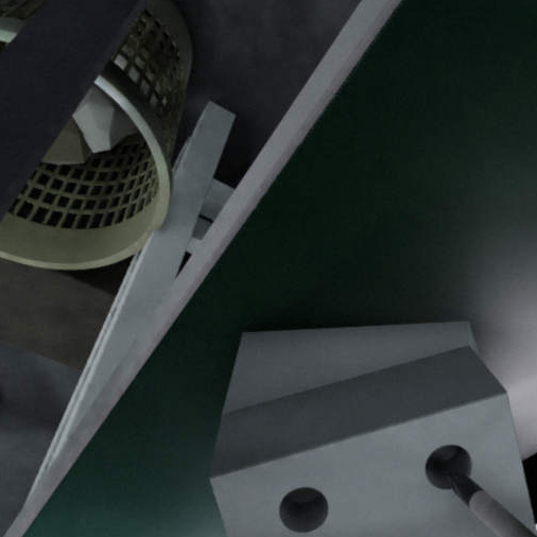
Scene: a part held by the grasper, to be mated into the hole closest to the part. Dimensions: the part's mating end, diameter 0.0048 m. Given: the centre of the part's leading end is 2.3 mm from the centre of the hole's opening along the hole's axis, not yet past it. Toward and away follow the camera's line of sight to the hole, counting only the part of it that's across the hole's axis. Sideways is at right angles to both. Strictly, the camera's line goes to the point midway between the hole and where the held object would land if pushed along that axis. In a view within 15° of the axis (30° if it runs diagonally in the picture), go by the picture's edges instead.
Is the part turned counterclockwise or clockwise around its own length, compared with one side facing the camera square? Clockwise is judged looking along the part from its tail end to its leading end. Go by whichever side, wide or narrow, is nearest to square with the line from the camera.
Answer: clockwise

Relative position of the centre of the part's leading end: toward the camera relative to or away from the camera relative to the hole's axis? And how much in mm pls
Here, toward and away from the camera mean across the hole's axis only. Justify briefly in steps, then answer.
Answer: Leading end at [450, 474], hole at [448, 467]
Gap along the axis ≈ 2.3 mm
Pushed straight in, it lands at [447, 469]
Its miss has a component of 1.8 px away from the camera
Scale that way ≈ 4.05 px/mm
Offset = 1.8 / 4.05 = 0.4 mm
=> away, 0.4 mm

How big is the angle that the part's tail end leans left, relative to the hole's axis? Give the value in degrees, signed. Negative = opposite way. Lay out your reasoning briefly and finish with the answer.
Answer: Leading end at [450, 474]
20 mm back along its center line: [494, 514]
If it were straight, that would be at [472, 522]
The difference has a component of 23.4 px right
At about 5.14 px/mm, that's 23.4 / 5.14 = 4.6 mm
Its tail end leans asin(4.6 / 20) = 13° that way, so its leading end points left
=> -13
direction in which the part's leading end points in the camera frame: [-0.37, -0.13, 0.92]
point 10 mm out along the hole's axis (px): [459, 489]
